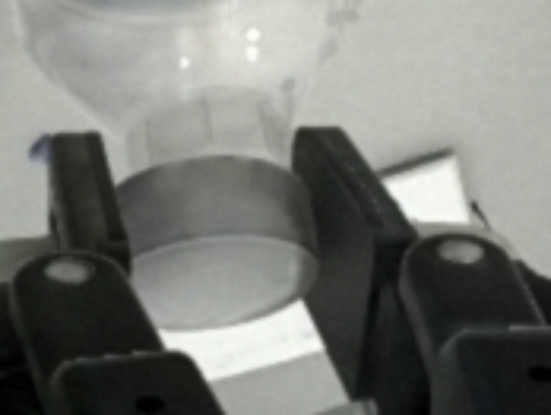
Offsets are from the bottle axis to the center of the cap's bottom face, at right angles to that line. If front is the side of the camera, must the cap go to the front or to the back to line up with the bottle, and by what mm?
To the back, 6.3 mm.
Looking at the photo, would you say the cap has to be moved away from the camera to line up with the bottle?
Yes
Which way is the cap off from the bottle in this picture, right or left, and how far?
Left, 2.7 mm
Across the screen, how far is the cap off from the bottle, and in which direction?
2.7 mm to the left
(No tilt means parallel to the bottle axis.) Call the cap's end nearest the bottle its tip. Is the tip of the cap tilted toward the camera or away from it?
toward
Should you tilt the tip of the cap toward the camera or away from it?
away
